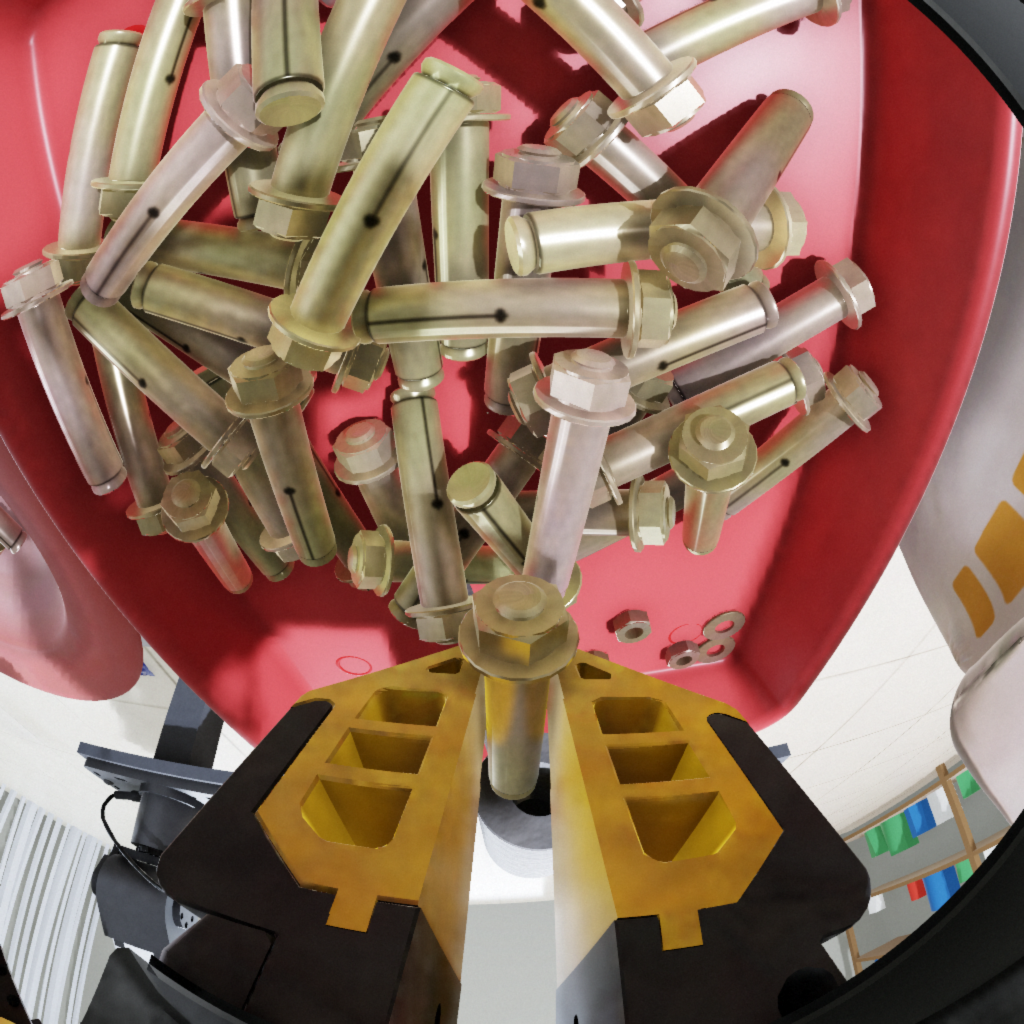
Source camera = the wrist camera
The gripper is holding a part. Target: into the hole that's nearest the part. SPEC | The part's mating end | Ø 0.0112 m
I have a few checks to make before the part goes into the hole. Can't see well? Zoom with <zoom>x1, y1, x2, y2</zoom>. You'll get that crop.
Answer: <zoom>400, 660, 610, 870</zoom>
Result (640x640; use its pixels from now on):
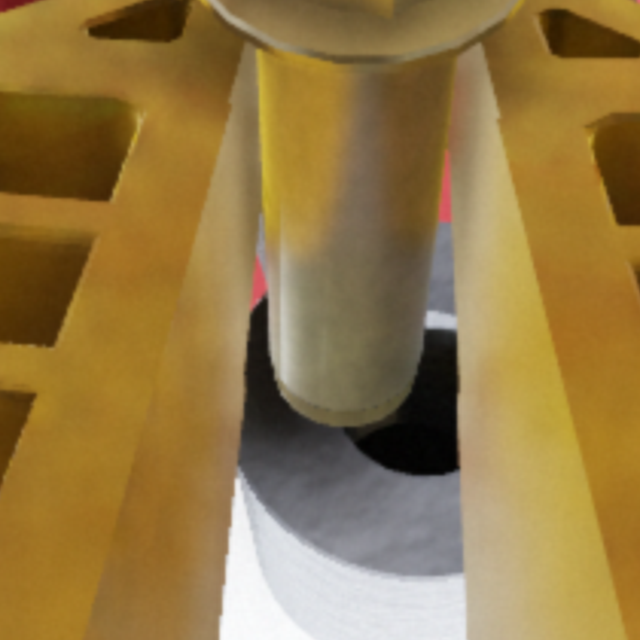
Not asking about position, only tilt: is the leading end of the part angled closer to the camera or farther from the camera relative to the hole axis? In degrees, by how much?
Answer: 8 degrees closer
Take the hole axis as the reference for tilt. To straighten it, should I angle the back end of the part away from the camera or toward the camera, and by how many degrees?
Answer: Toward the camera, 8 degrees
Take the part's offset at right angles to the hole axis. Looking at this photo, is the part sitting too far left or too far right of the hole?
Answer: It's sitting too far left.
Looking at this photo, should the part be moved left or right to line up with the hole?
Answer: It should be moved right.
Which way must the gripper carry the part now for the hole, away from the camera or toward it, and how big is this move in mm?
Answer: Away from the camera, 2.0 mm.
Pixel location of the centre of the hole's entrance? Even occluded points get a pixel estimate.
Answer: [425, 392]
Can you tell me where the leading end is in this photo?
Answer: [344, 368]
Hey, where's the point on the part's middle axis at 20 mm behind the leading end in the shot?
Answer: [350, 238]
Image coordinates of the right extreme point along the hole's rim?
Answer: [516, 397]
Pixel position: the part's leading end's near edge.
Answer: [338, 430]
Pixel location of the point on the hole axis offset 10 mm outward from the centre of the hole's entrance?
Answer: [431, 354]
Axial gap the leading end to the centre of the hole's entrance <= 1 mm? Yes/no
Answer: no
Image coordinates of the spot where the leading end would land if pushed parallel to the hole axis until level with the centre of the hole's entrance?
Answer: [344, 408]
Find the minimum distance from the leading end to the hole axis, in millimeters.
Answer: 6.9
